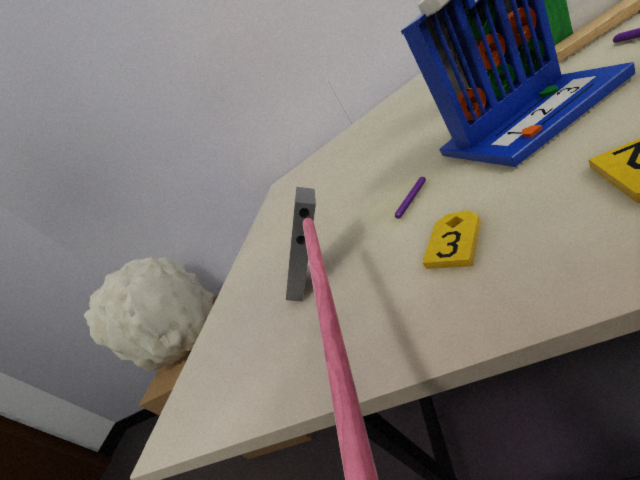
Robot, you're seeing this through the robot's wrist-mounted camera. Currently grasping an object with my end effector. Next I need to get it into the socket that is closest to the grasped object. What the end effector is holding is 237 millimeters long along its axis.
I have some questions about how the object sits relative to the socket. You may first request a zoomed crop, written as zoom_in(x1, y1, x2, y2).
zoom_in(250, 190, 350, 290)
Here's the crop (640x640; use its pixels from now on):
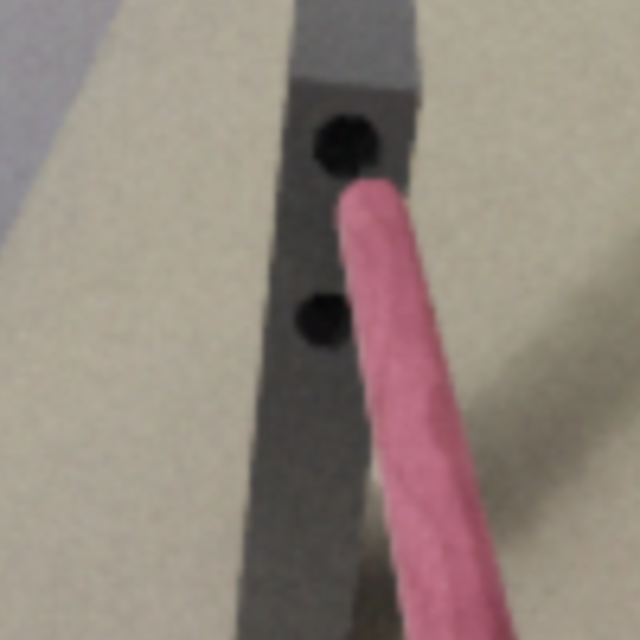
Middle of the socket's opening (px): (348, 147)
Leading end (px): (367, 188)
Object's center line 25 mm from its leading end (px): (384, 272)
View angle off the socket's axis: 24°
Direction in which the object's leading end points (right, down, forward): [-0.13, -0.48, 0.87]
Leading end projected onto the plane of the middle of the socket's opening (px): (366, 146)
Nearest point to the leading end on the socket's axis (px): (347, 189)

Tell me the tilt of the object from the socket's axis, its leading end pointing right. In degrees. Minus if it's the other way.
-5

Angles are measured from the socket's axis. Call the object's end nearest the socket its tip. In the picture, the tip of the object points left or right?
left
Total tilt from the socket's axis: 5°
